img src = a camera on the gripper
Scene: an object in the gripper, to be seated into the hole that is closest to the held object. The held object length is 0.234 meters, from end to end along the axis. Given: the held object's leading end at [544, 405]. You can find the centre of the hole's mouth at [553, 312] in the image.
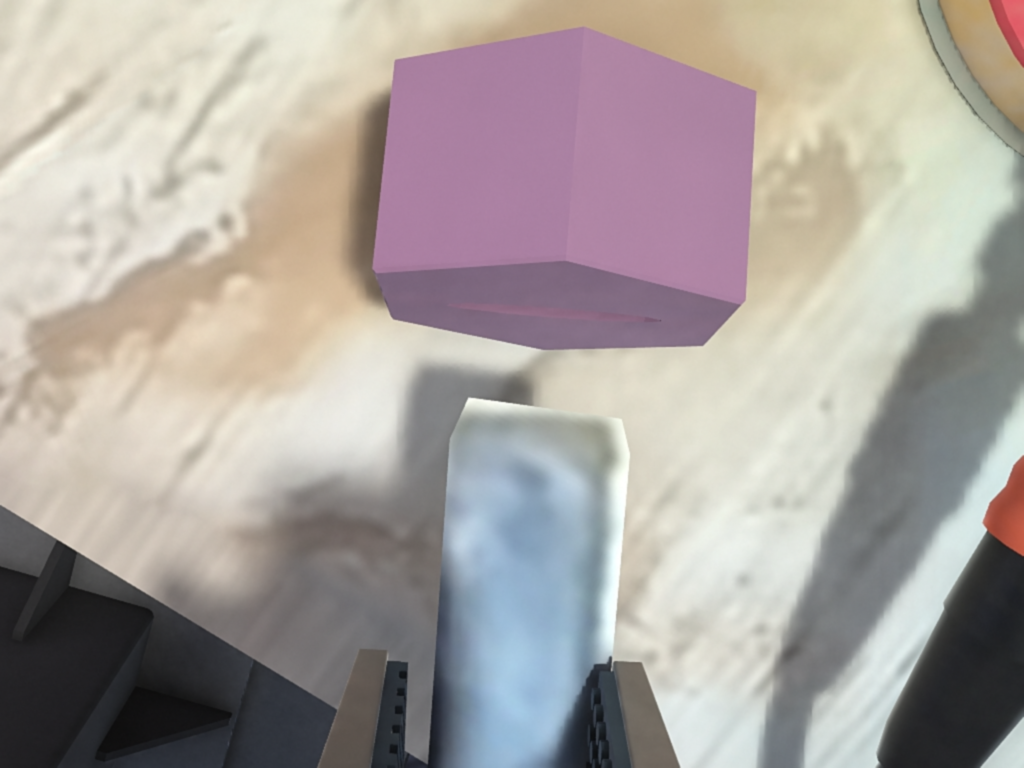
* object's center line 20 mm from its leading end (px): [530, 539]
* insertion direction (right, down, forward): [0.08, -0.98, 0.16]
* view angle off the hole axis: 76.9°
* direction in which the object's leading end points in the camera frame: [0.11, -0.99, 0.08]
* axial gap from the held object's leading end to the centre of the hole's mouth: 13.7 mm
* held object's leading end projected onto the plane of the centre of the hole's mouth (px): [551, 316]
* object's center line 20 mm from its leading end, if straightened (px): [533, 539]

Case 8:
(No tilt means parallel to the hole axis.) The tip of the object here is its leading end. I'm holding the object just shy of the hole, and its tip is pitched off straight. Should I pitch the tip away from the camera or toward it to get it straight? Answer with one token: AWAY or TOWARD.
AWAY

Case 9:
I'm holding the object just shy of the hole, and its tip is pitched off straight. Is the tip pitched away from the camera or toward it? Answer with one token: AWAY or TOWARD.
TOWARD

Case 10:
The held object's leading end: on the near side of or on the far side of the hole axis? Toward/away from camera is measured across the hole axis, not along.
far side
